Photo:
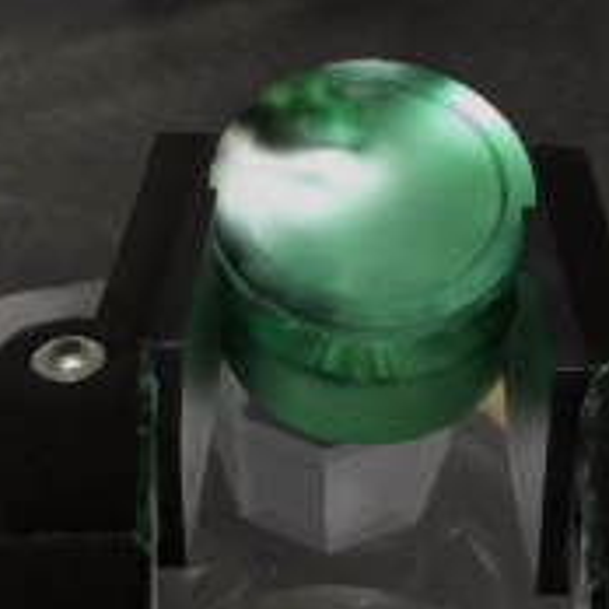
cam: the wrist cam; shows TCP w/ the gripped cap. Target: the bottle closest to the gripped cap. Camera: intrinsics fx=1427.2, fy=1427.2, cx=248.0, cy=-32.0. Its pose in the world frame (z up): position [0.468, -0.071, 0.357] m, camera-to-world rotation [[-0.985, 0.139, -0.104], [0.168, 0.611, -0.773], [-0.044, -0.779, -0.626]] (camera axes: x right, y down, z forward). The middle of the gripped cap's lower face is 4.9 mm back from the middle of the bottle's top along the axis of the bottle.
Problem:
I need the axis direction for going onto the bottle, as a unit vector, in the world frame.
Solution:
[0.00, 0.00, -1.00]
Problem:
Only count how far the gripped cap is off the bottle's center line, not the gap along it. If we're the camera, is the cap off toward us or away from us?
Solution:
away from us
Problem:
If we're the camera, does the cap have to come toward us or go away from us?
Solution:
toward us
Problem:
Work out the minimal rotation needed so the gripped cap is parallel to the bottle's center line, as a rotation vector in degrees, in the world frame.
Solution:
[6, -1, 0]
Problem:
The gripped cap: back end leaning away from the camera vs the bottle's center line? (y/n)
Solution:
no
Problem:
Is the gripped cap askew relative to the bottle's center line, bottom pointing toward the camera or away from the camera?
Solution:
away
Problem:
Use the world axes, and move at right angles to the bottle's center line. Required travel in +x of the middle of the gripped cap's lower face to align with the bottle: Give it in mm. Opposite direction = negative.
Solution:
4.0
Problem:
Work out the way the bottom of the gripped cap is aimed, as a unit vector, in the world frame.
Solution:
[-0.02, -0.11, -0.99]
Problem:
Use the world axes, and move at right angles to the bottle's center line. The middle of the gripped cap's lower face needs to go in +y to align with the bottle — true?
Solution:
yes
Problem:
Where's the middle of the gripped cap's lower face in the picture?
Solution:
[364, 302]
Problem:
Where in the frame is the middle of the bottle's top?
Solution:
[328, 351]
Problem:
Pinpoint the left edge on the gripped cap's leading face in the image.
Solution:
[210, 299]
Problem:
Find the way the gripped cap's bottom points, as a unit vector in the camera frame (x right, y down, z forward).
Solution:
[0.04, 0.71, 0.71]
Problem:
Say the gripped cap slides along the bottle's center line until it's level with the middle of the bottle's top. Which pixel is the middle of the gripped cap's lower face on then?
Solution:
[364, 332]
